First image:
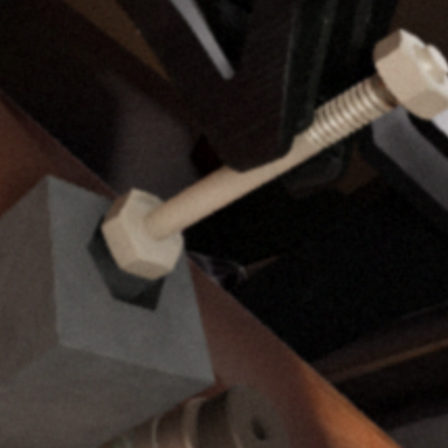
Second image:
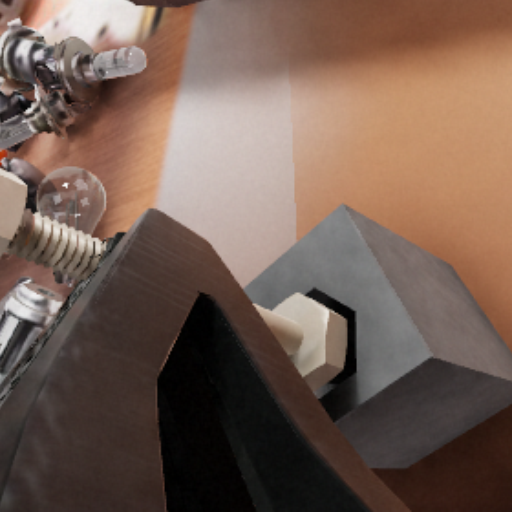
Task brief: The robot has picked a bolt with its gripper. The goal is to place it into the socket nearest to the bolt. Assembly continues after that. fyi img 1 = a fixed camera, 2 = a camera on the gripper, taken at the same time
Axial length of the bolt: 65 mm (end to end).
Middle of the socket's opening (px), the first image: [127, 261]
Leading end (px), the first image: [132, 240]
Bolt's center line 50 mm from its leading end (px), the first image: [346, 113]
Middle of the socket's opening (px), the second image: [313, 343]
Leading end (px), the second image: [313, 347]
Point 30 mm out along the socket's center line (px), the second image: [198, 313]
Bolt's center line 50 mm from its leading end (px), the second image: [68, 251]
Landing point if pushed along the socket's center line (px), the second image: [324, 350]
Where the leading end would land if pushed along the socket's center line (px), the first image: [120, 249]

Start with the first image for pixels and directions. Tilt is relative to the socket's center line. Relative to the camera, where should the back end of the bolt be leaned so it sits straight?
Away from the camera

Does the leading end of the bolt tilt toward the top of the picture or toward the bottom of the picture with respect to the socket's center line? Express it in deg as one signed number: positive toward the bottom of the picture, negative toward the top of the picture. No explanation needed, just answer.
-5

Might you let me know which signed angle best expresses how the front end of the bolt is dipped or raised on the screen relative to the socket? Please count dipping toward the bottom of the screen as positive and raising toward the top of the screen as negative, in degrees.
-5°

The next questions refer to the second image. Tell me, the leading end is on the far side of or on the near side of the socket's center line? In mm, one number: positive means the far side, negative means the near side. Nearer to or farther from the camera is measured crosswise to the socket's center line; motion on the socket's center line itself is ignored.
-2.8
